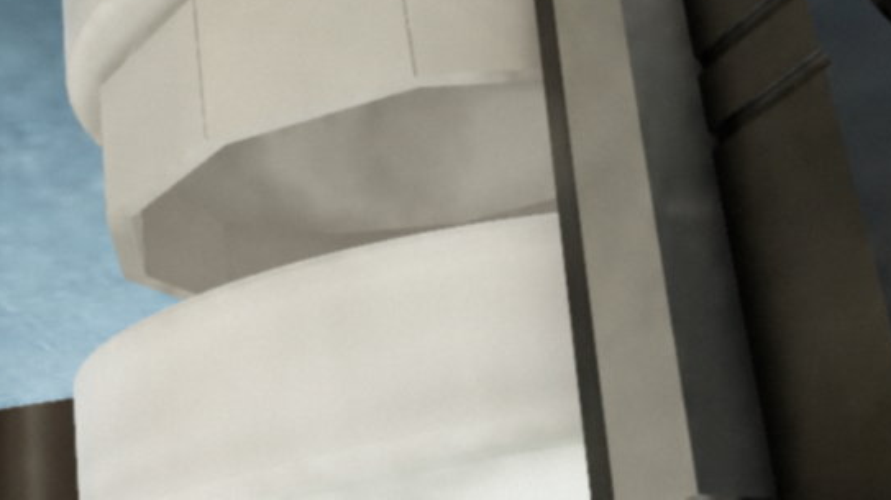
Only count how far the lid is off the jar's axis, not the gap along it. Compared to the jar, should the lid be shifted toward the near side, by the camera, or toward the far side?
Toward the near side, 2.4 mm.
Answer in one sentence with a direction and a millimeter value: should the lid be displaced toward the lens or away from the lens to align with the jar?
It should be displaced 2.4 mm toward the lens.
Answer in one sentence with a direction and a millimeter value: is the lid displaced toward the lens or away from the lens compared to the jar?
It is displaced 2.4 mm away from the lens.
